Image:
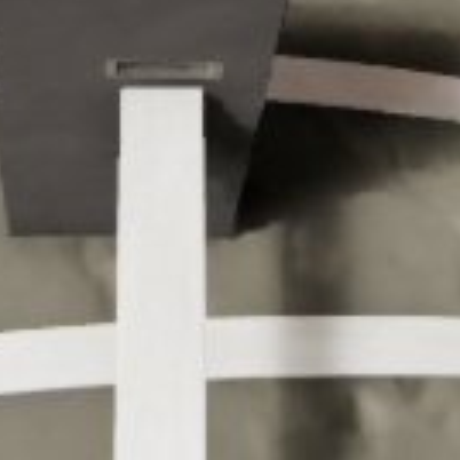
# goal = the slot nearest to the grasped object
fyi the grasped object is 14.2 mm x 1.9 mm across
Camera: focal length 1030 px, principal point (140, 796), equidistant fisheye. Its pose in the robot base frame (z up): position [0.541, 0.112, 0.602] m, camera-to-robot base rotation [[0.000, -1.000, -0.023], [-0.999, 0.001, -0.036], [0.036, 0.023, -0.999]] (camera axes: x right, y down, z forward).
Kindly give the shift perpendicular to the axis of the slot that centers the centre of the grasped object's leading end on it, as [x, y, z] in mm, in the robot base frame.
[0.0, -0.1, 5.7]
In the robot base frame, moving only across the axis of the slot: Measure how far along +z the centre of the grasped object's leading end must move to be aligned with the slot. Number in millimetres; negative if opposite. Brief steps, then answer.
Move right ≈ 0.4 mm, along [0.00, -1.00, 0.06]
Move to the far side ≈ -5.7 mm, along [0.00, -0.06, -1.00]
z: 0.4 × 0.06 + -5.7 × -1.0 = 5.7 mm
=> 5.7
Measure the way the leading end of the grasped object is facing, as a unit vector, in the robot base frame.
[1.00, -0.01, 0.06]
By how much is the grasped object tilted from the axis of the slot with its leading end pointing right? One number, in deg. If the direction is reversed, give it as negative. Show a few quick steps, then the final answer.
Leading end at (162, 91)
50 mm back along its center line: (161, 342)
If it were straight, that would be at (164, 336)
The difference has a component of 3.1 px left
At about 6.31 px/mm, that's 3.1 / 6.31 = 0.5 mm
Its rear end leans asin(0.5 / 50) = 1° that way, so its leading end points right
=> 1
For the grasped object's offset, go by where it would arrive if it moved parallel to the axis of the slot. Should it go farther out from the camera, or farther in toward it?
Farther in toward the camera, 5.7 mm.
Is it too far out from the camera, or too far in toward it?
Too far out from the camera, 5.7 mm.
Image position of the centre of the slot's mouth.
(164, 69)
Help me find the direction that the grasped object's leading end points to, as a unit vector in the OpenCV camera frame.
[0.01, -1.00, -0.08]
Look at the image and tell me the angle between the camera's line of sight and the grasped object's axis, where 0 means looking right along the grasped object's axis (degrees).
55°
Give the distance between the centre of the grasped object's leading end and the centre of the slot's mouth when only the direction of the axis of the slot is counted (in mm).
0.6 mm
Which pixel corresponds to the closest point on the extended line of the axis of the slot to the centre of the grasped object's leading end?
(164, 72)
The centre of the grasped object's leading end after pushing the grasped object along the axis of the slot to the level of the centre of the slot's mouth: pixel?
(161, 88)
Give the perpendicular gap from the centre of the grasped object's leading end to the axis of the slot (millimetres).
5.7 mm
